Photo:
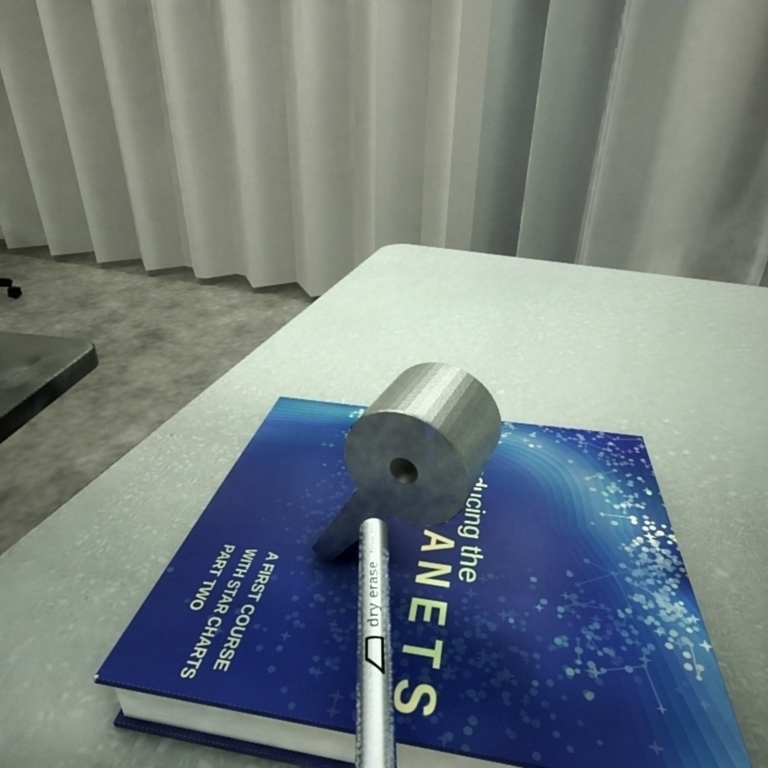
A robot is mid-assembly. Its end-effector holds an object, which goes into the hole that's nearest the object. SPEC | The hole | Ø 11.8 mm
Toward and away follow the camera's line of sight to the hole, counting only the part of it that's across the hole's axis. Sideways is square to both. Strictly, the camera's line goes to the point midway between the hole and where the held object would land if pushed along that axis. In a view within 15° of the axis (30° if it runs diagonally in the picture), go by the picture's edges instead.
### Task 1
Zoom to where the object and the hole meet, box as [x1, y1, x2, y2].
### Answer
[270, 410, 450, 590]
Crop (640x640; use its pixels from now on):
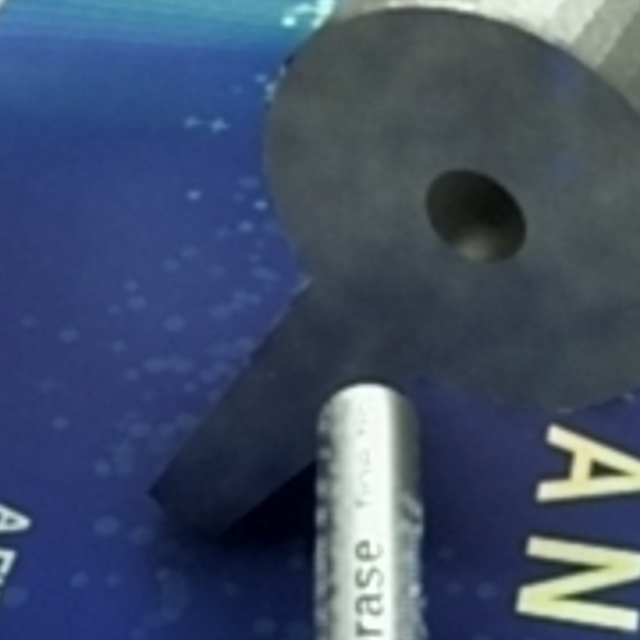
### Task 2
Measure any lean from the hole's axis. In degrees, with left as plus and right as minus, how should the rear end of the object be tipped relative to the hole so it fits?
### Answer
+24°
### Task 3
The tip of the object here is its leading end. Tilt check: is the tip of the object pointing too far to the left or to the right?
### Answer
left
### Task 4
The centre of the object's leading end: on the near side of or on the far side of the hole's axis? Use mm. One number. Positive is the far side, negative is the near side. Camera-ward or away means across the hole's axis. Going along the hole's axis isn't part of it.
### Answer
4.1
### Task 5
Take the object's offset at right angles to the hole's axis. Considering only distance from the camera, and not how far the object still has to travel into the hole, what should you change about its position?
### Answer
Move it closer to the camera
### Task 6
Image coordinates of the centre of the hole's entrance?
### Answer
(475, 216)
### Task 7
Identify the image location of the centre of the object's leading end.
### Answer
(368, 418)
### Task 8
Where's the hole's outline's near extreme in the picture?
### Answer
(498, 182)
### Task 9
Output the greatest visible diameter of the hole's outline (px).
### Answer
111 px
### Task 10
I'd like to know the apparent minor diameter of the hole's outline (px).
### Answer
80 px
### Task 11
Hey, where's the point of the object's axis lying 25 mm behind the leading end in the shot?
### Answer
(370, 621)
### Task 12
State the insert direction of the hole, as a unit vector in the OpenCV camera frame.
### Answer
[0.43, -0.45, 0.78]
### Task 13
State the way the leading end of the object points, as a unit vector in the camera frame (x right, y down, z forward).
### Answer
[-0.02, -0.50, 0.87]
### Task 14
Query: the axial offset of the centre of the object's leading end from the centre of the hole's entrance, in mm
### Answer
27.5 mm
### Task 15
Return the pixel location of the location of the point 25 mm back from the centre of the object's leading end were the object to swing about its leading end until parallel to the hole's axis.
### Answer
(242, 598)
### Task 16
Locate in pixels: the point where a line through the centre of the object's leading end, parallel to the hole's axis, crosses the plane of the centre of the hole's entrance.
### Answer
(482, 256)
